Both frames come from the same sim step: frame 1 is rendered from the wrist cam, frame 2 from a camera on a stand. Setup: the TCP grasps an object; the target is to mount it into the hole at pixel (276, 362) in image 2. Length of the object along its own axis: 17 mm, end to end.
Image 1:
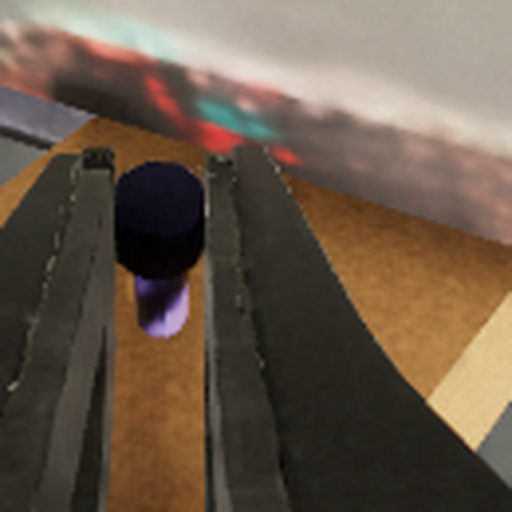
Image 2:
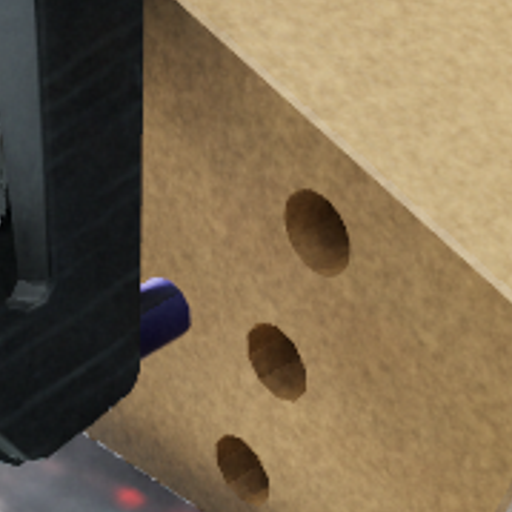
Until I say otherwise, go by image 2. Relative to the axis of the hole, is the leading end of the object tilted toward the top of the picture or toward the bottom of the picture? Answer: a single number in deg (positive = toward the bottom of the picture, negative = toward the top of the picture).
-1
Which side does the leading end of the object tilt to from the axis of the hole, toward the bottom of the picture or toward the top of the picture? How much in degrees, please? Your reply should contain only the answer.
1 degree up
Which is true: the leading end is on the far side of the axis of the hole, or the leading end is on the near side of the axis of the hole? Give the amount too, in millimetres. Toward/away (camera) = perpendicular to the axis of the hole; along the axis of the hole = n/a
2 mm to the near side
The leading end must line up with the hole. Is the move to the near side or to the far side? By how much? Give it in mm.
2 mm to the far side
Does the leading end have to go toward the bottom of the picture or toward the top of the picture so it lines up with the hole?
down
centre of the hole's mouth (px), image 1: (159, 284)
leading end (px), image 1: (161, 316)
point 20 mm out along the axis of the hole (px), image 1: (154, 155)
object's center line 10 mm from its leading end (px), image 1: (159, 248)
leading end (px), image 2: (174, 303)
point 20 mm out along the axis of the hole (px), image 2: (79, 477)
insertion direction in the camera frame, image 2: [0.80, -0.48, 0.37]
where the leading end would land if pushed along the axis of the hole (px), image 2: (240, 267)
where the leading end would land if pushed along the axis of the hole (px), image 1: (162, 357)
